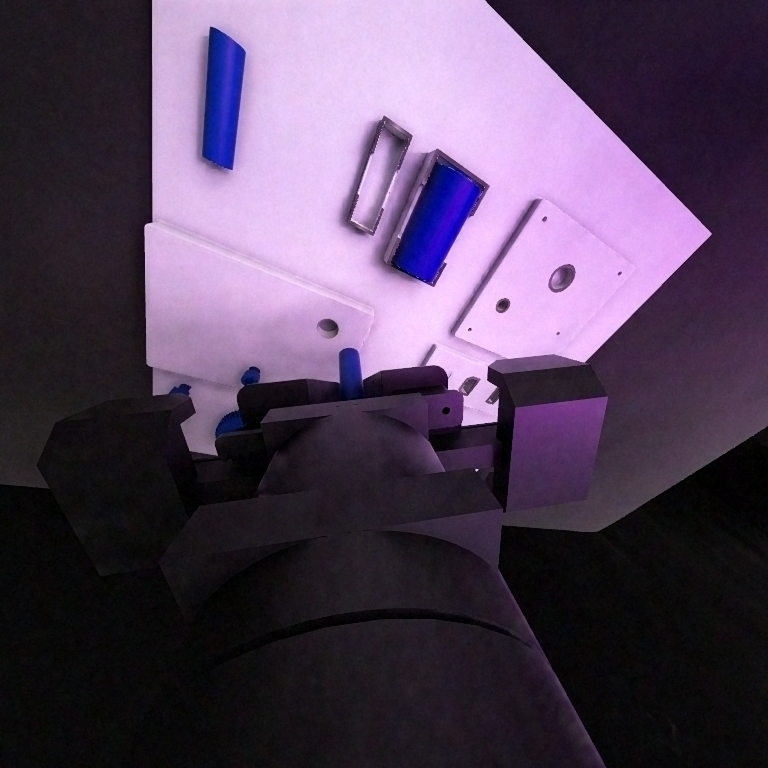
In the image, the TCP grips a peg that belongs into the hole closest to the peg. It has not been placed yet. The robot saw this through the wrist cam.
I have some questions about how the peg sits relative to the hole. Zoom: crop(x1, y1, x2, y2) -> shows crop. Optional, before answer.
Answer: crop(280, 310, 400, 430)
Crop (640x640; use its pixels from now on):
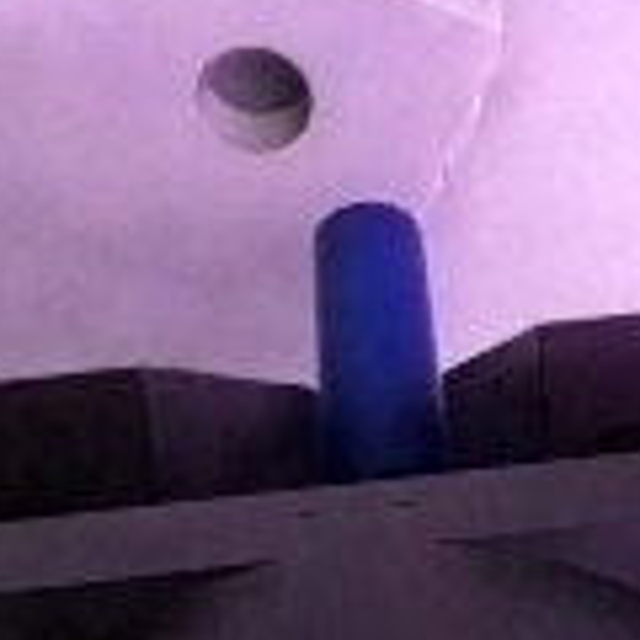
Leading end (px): (368, 242)
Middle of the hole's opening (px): (253, 101)
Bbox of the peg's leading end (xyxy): [312, 199, 423, 282]
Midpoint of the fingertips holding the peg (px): (393, 412)
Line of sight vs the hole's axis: 24.4 degrees
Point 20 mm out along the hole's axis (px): (247, 163)
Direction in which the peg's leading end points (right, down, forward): [-0.14, -0.74, 0.66]
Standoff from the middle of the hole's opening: 18.8 mm
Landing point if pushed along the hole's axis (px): (365, 181)

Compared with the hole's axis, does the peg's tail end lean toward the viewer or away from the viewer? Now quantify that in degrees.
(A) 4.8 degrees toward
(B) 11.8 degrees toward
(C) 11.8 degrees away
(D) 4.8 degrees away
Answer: C

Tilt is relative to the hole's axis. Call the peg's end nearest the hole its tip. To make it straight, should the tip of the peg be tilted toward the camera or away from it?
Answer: The tip should be tilted 11.8° away from the camera.

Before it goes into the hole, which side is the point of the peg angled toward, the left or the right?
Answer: It's angled toward the left.

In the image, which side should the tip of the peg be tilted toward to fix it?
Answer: Right

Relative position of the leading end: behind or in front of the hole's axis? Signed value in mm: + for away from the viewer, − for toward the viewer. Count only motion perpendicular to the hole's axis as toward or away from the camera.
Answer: +12.2

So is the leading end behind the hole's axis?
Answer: Yes
